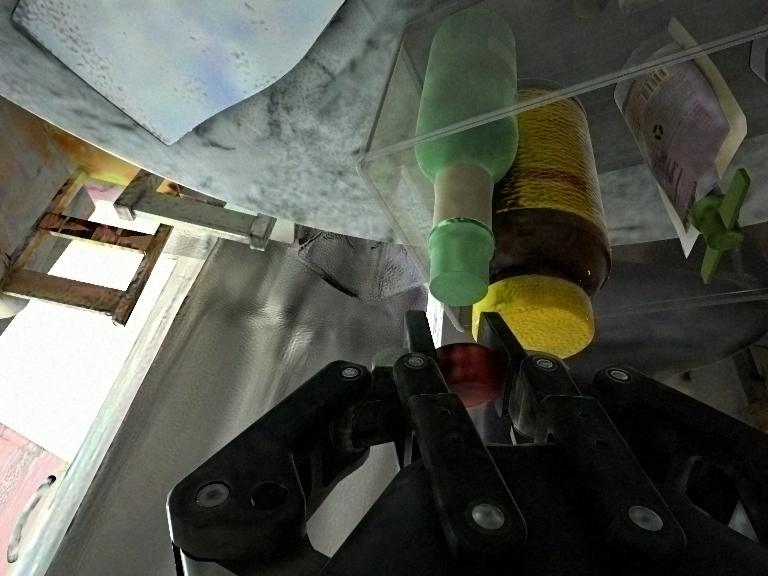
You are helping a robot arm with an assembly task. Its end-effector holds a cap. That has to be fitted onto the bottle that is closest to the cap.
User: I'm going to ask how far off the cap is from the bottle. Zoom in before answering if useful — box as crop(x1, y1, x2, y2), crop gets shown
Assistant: crop(370, 250, 550, 430)
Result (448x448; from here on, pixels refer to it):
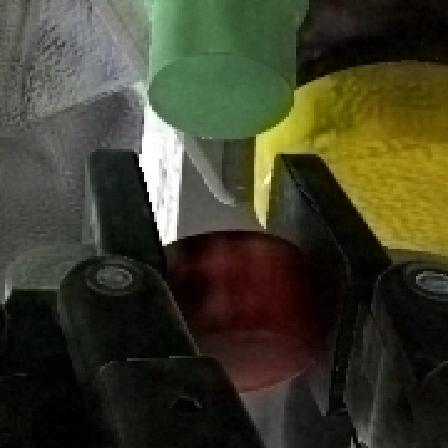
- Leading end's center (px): (217, 272)
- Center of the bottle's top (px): (219, 99)
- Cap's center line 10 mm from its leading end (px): (226, 340)
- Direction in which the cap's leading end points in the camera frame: [-0.03, -0.80, 0.60]
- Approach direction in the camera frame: [0.14, -0.80, 0.59]
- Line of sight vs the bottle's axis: 53°
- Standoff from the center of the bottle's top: 26.8 mm
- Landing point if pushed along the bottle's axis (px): (226, 115)
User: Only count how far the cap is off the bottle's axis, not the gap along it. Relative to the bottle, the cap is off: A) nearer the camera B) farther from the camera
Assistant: B
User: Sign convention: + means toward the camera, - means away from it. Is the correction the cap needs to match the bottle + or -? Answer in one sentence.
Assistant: The correction is +.
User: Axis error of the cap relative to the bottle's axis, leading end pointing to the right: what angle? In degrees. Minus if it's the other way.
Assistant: -10
